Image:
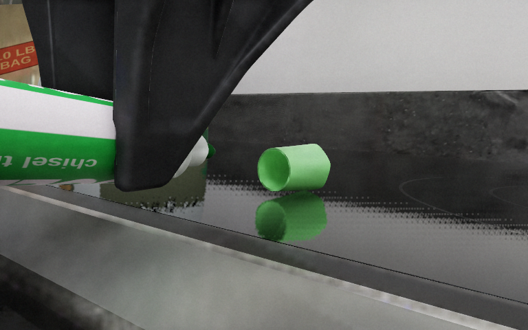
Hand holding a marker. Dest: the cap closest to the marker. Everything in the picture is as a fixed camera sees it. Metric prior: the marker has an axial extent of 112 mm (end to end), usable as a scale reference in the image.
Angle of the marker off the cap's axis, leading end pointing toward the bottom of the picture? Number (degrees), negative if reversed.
+3
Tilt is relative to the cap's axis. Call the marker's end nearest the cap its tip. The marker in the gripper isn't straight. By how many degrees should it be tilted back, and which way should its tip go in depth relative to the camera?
13°, tip toward the camera
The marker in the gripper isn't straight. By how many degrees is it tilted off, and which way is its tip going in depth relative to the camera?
13°, tip away from the camera
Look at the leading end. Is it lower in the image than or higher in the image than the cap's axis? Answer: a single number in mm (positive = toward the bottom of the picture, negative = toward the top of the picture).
-7
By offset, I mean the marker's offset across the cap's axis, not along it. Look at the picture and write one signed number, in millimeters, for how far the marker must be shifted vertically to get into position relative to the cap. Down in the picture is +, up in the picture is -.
+7 mm
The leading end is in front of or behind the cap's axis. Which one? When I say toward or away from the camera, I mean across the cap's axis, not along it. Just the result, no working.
In front
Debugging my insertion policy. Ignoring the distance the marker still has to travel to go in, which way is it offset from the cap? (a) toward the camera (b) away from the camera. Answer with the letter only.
a
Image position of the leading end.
[213, 151]
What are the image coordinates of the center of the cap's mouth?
[273, 169]
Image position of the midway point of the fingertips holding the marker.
[111, 184]
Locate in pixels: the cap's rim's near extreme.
[289, 169]
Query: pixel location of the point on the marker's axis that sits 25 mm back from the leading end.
[151, 146]
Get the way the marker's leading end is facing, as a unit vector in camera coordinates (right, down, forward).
[0.48, 0.02, 0.88]
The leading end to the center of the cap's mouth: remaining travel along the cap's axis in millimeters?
31 mm
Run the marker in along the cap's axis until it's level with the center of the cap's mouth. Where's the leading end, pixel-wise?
[279, 150]
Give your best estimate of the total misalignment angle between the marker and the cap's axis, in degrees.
13
